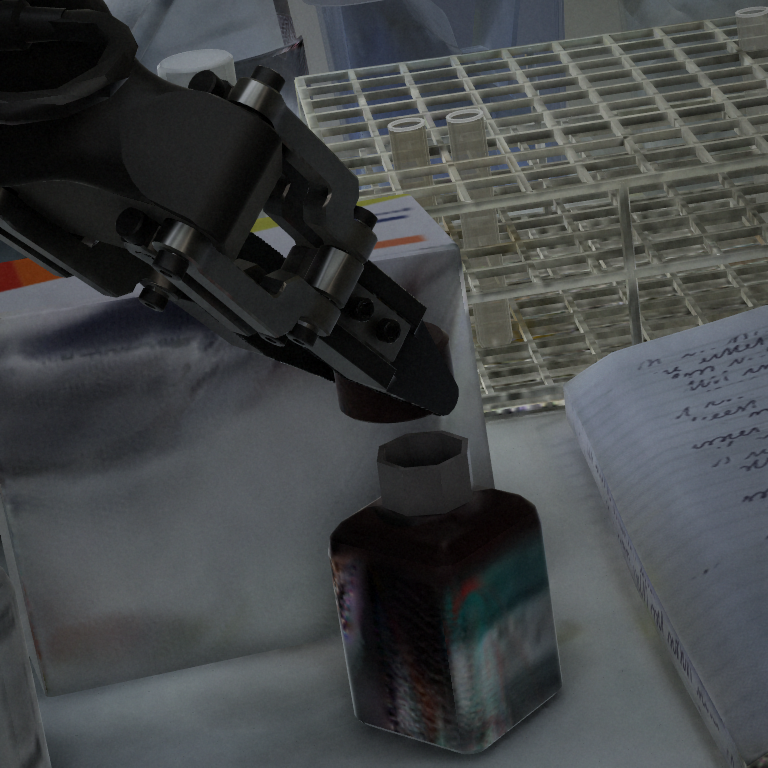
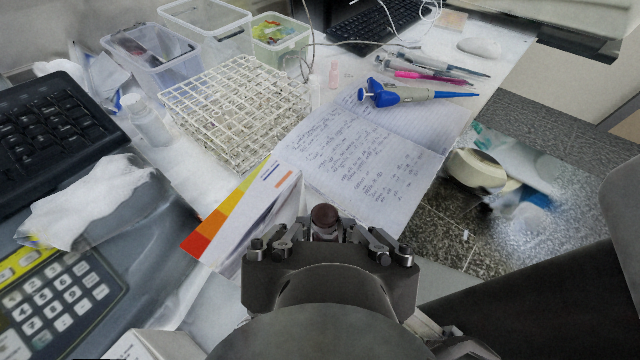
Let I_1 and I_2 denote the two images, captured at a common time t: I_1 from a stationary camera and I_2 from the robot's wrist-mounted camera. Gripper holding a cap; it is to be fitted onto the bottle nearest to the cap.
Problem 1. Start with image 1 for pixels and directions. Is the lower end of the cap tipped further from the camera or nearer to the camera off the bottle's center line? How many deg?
further, 0.2°
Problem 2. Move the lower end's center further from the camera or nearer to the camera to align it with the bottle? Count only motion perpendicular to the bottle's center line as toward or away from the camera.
nearer
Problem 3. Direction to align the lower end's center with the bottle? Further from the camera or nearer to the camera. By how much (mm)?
nearer, 3 mm
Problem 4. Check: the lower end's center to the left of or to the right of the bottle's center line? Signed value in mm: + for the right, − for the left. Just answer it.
-4
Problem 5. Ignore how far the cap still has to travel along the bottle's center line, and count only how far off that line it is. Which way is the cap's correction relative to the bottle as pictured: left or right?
Right
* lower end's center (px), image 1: (398, 400)
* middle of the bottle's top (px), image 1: (423, 450)
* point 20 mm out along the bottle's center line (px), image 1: (413, 370)
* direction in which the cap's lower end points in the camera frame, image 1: [0.12, 0.92, 0.38]
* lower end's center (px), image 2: (324, 221)
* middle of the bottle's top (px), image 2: (328, 225)
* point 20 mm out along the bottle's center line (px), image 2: (329, 216)
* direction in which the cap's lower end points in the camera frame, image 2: [-0.02, 0.57, 0.82]
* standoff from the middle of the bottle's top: 12 mm
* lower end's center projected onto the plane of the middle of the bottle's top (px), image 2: (323, 226)
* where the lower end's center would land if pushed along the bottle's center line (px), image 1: (404, 447)
